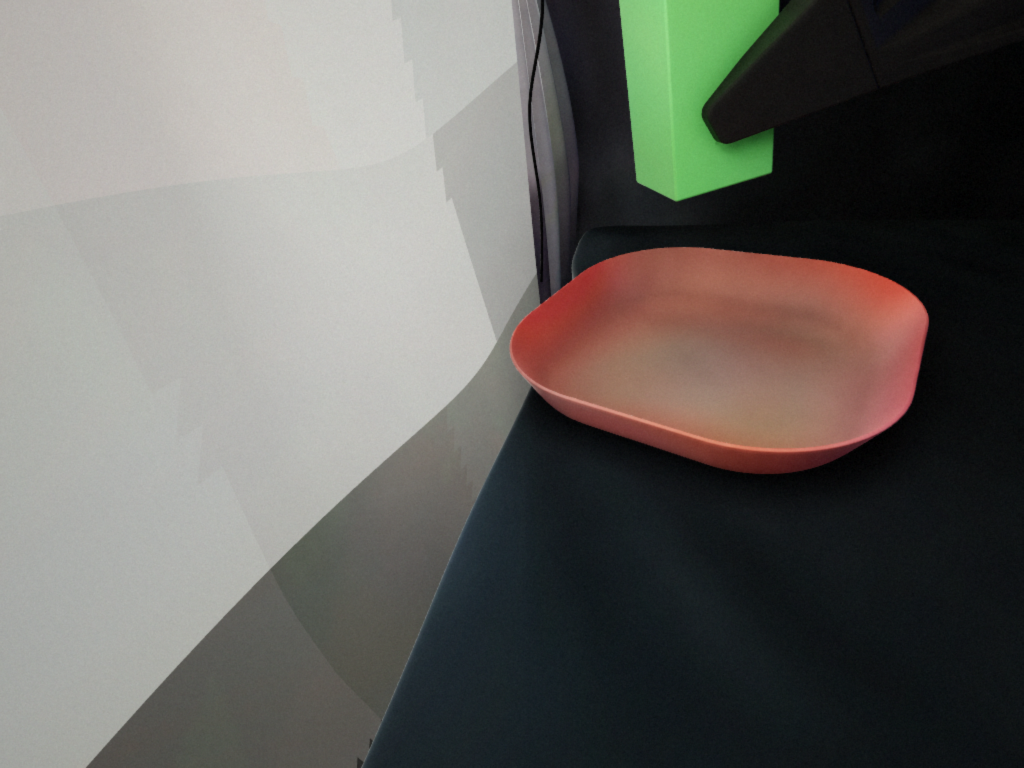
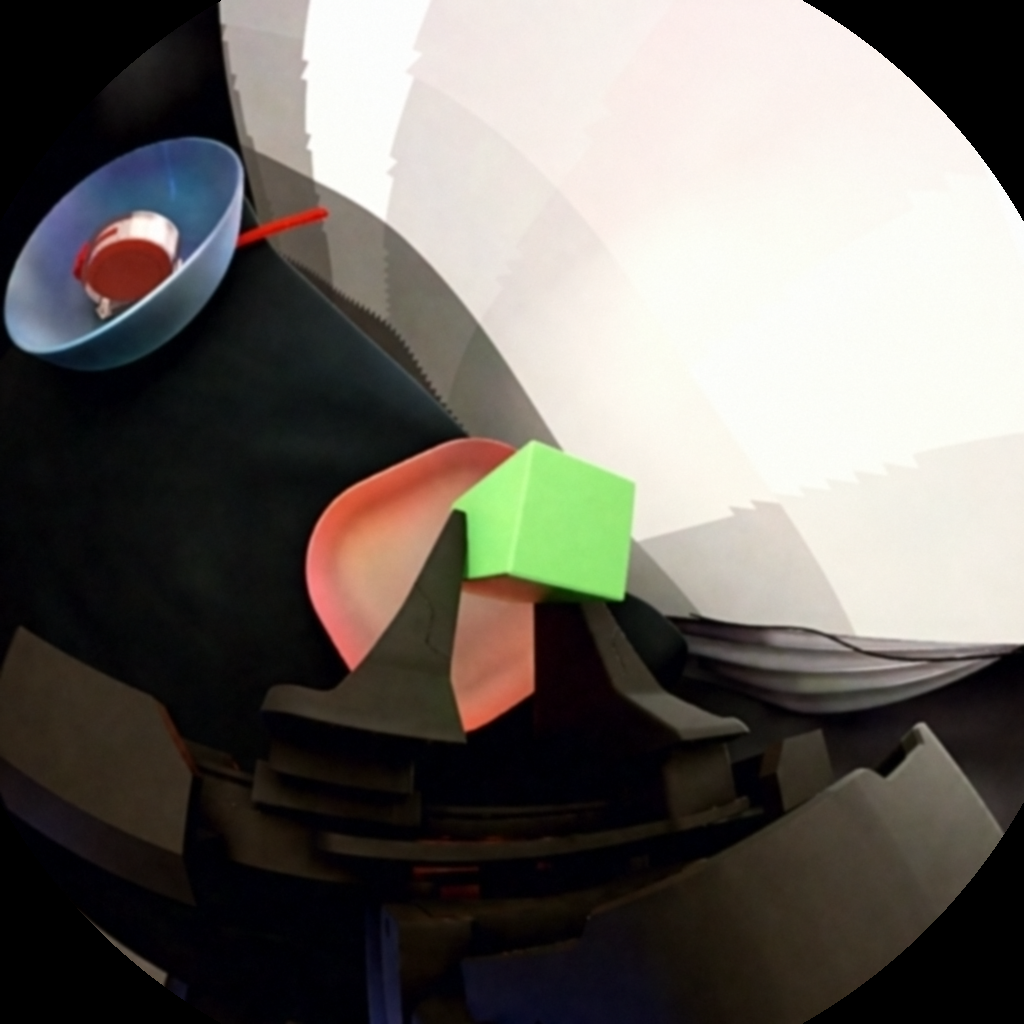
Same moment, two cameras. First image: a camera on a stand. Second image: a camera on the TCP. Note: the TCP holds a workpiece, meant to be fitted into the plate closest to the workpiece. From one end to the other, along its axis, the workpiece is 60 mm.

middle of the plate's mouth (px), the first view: [705, 317]
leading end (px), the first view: [699, 178]
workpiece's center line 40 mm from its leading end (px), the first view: [694, 19]
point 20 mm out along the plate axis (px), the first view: [709, 268]
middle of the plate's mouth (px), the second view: [464, 588]
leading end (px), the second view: [482, 553]
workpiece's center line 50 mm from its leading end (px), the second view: [557, 529]
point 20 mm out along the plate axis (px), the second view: [476, 590]
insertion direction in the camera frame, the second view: [-0.37, 0.12, 0.92]
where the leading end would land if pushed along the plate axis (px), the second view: [447, 556]
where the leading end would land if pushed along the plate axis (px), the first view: [689, 339]
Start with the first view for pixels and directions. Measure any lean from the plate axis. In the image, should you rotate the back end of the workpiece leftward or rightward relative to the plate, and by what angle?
Rightward, 5°
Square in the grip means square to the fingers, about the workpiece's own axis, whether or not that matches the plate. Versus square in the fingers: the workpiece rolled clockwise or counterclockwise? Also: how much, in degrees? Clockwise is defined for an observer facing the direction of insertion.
0°
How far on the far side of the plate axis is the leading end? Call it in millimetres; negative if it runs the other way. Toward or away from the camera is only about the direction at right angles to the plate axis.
-16
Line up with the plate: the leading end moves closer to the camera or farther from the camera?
farther
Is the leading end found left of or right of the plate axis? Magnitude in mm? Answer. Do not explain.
left, 5 mm
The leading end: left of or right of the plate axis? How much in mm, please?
left, 5 mm
